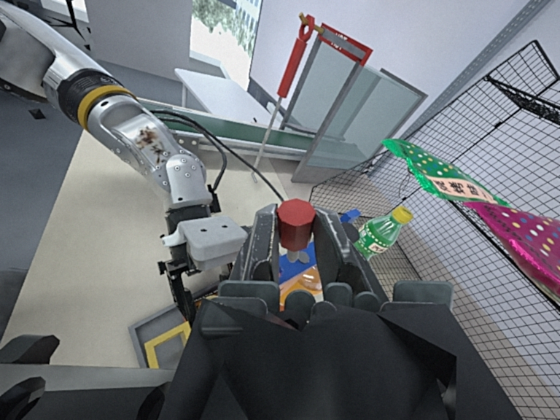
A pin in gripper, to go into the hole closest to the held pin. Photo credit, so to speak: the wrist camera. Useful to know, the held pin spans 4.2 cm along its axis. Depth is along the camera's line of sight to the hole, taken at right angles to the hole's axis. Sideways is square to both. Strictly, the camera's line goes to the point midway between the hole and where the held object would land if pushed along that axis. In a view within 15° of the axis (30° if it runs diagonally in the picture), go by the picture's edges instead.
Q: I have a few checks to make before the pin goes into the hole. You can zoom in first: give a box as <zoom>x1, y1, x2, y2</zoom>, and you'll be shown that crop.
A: <zoom>240, 220, 340, 320</zoom>
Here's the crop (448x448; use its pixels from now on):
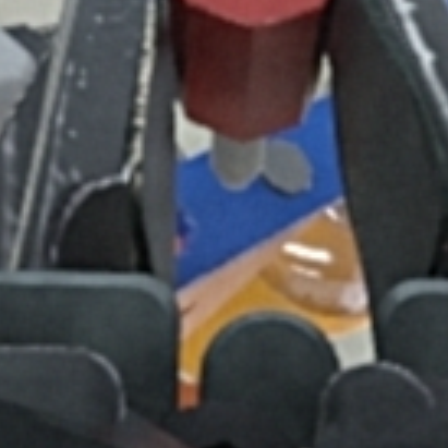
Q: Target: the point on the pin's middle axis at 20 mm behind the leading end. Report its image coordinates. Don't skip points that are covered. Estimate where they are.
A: (242, 87)
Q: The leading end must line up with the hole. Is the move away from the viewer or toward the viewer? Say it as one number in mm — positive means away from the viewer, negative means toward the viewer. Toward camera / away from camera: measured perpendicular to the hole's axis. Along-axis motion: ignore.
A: 3
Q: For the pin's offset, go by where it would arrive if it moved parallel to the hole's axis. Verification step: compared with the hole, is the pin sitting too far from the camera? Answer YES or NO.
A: NO
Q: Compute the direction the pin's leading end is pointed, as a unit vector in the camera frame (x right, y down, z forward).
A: [0.00, 0.71, 0.70]
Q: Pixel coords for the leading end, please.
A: (234, 176)
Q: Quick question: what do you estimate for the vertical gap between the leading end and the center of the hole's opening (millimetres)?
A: 24
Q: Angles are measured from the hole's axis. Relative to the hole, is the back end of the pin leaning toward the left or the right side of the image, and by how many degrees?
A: Toward the left side, 19 degrees
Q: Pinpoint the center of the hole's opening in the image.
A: (167, 228)
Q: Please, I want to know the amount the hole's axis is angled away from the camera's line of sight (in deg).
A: 33
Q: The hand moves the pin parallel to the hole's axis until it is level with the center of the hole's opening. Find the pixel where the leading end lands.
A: (168, 250)
